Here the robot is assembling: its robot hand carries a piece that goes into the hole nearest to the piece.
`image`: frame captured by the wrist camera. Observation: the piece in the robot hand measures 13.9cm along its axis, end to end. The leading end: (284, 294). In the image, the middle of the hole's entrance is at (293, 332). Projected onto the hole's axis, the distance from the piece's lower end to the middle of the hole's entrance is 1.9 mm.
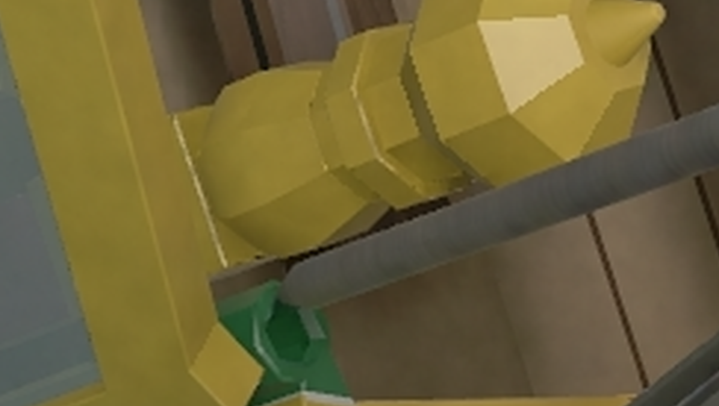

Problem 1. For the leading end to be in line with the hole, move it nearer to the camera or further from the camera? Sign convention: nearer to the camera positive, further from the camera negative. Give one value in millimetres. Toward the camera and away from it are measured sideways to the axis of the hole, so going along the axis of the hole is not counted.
-1.6

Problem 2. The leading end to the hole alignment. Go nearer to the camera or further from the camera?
further

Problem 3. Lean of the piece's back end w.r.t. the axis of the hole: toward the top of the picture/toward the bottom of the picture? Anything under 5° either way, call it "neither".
neither

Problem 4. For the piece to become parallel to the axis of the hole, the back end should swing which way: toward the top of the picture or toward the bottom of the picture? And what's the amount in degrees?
0°

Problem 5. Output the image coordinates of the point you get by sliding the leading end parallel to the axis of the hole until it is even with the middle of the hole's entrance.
(268, 300)

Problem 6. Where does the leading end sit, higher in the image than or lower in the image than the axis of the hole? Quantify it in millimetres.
3.2 mm higher

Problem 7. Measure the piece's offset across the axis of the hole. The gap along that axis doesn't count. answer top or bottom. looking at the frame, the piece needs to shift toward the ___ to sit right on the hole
bottom

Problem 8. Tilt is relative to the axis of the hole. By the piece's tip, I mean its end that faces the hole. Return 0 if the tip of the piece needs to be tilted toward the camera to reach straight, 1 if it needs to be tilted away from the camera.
0
